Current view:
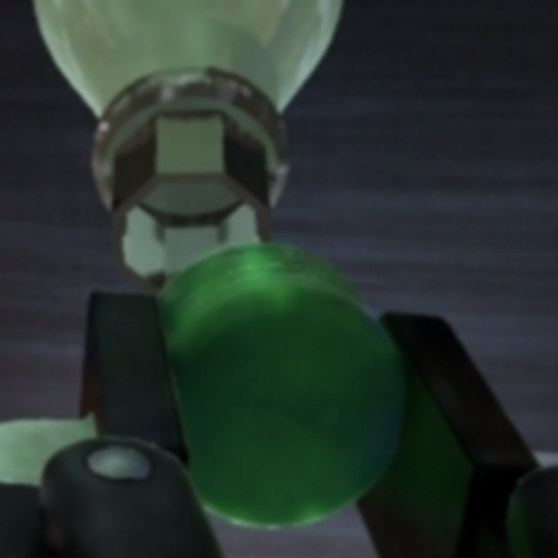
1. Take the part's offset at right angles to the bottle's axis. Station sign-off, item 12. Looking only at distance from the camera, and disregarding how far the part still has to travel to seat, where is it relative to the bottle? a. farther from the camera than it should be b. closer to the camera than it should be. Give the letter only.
b

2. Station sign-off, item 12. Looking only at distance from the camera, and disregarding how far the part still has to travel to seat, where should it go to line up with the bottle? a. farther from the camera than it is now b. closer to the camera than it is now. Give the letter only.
a

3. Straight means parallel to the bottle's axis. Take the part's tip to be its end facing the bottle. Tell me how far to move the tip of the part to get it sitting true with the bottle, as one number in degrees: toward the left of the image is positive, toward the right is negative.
-8°

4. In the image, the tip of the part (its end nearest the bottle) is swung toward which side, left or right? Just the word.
left

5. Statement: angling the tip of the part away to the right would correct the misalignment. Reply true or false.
true

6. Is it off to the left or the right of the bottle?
right

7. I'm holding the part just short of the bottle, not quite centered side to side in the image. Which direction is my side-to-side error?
Rightward.

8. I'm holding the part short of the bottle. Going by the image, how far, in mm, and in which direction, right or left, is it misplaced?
6 mm, right

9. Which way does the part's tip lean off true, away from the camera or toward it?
Away

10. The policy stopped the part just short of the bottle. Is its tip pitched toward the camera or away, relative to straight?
Its tip is pitched away from the camera.

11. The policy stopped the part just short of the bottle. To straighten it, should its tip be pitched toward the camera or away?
Its tip should be pitched toward the camera.
